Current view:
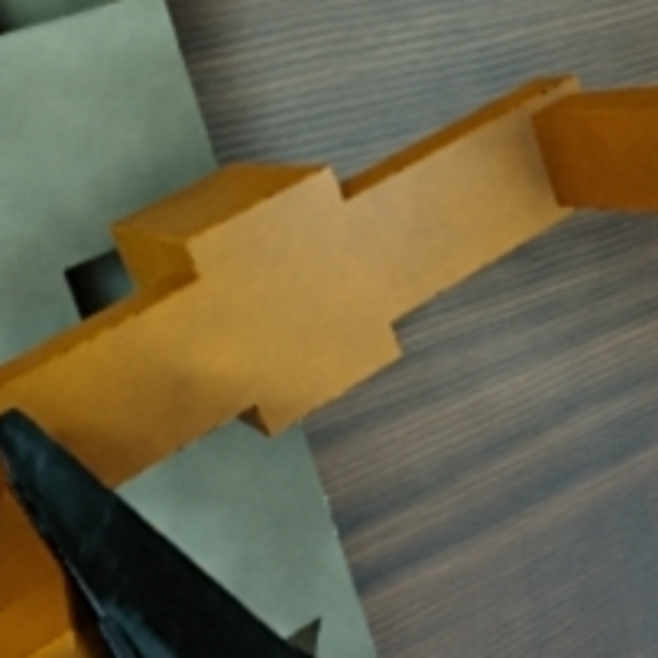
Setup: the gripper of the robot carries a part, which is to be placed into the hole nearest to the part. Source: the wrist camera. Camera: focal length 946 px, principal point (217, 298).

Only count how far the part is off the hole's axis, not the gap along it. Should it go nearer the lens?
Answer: Yes
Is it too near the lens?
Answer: No
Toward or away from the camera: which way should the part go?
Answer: Toward the camera
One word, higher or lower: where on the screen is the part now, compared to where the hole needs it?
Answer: higher
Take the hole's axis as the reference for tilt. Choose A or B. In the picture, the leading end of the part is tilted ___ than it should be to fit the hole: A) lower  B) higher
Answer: B
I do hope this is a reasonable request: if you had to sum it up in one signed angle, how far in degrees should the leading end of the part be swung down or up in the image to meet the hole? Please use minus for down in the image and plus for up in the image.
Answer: -4°
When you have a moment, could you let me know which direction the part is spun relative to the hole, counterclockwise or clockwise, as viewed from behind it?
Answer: Counterclockwise
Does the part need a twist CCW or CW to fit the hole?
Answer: It needs a 6° twist CW.
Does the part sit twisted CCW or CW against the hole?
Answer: It sits twisted 6° CCW.
